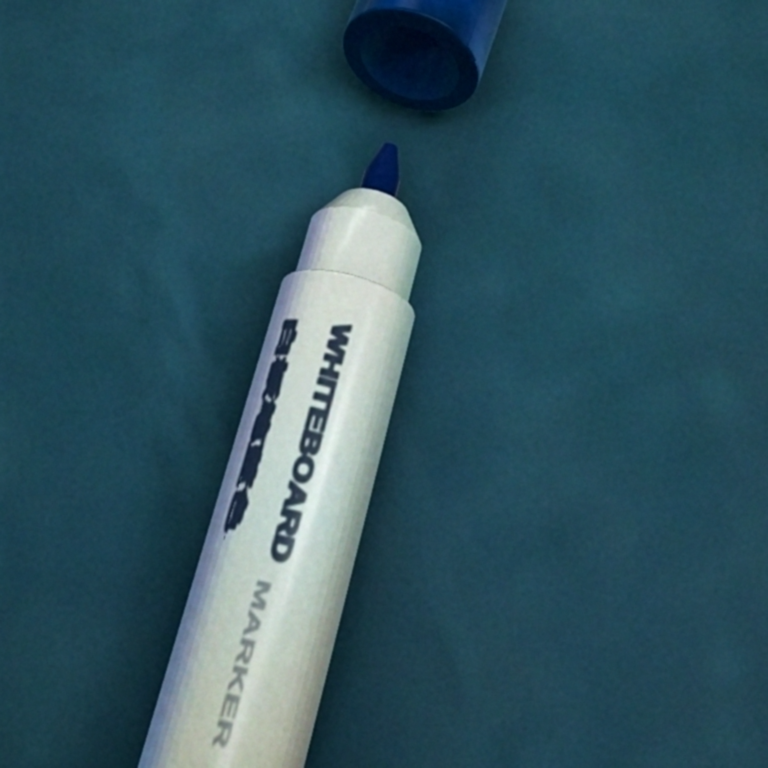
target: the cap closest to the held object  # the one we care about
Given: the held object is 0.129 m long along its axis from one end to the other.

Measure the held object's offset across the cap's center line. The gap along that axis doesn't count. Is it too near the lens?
Yes
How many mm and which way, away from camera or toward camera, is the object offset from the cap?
7.1 mm toward the camera.
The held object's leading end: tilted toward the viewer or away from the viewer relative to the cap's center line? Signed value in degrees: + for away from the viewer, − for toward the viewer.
-1
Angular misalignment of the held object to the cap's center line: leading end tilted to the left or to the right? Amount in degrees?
Left, 5°
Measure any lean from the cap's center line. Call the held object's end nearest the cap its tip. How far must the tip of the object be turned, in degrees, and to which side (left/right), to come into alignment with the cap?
5 degrees, right
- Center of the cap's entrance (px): (409, 64)
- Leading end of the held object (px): (390, 147)
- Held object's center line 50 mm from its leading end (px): (277, 560)
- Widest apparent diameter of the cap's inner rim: 103 px
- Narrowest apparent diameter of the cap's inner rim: 66 px
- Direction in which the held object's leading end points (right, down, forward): [0.24, -0.93, 0.27]
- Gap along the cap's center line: 17.4 mm
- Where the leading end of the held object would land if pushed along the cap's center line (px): (431, 34)
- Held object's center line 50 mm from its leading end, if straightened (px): (241, 549)
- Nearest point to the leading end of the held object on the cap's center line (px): (369, 172)
